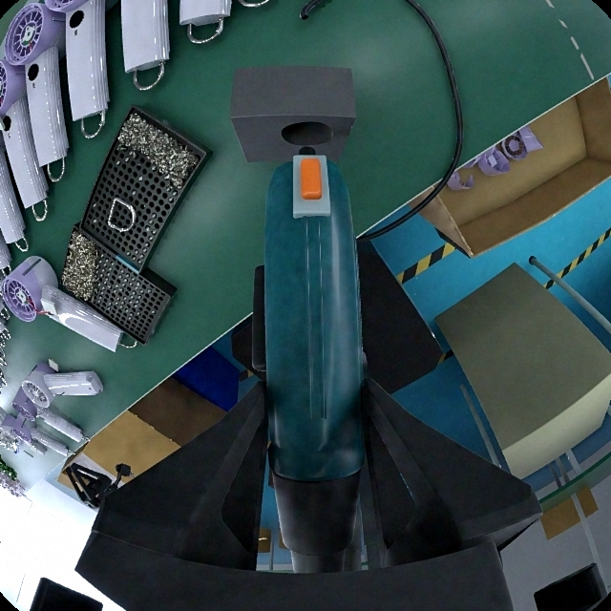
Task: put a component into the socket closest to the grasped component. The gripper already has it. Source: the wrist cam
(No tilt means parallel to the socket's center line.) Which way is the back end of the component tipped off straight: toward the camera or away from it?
The back end is tipped toward the camera.
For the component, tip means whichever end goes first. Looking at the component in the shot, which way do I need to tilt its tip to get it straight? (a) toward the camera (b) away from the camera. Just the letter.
a
